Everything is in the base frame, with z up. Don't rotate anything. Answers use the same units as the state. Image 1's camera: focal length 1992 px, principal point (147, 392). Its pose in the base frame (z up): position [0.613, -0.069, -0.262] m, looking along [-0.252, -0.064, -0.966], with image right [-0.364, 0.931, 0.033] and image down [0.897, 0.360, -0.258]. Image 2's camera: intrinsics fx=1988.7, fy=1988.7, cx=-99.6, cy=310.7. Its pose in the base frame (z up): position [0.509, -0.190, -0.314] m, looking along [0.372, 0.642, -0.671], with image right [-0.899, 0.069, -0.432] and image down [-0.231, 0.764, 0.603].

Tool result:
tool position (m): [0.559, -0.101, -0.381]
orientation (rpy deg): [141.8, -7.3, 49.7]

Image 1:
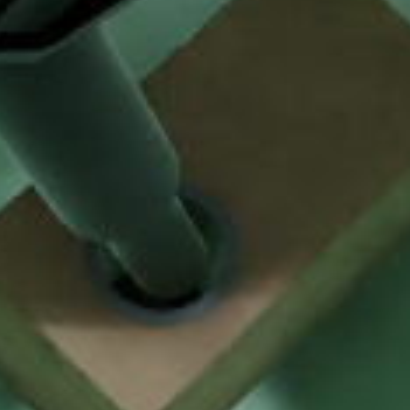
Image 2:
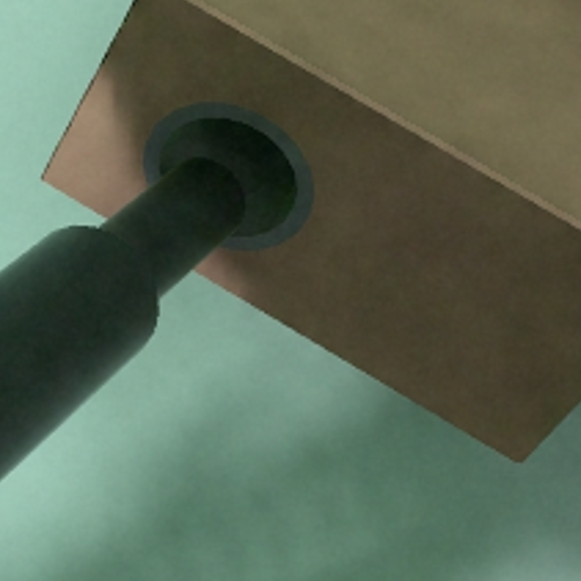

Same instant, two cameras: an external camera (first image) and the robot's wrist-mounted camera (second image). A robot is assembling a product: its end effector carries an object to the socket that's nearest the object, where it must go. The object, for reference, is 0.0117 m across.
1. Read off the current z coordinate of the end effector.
-0.381
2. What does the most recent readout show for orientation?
[141.8, -7.3, 49.7]
